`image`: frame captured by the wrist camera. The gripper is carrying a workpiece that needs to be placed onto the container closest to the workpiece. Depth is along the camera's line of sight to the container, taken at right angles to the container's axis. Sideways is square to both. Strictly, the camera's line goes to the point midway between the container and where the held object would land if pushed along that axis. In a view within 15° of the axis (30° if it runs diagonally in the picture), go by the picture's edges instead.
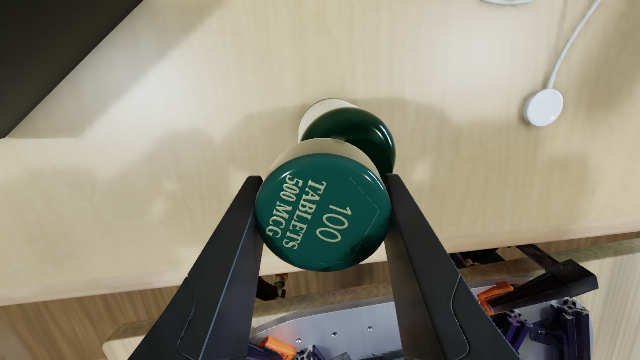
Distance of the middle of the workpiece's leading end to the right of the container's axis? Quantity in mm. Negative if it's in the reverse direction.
-14.3

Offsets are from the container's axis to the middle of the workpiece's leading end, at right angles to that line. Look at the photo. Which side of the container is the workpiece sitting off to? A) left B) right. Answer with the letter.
A

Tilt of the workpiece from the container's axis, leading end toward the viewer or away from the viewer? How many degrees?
toward, 2.9°

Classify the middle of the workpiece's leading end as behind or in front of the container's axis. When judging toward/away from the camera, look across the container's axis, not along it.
in front

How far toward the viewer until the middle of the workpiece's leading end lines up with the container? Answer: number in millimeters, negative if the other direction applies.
-6.5

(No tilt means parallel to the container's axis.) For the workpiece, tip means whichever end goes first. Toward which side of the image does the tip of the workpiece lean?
Right

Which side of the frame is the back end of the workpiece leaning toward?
Left
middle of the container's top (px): [356, 174]
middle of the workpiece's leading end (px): [323, 193]
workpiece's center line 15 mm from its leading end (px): [322, 216]
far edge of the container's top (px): [368, 205]
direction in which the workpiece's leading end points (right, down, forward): [0.03, -0.41, 0.91]
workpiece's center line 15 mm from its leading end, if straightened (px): [327, 212]
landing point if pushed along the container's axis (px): [319, 173]
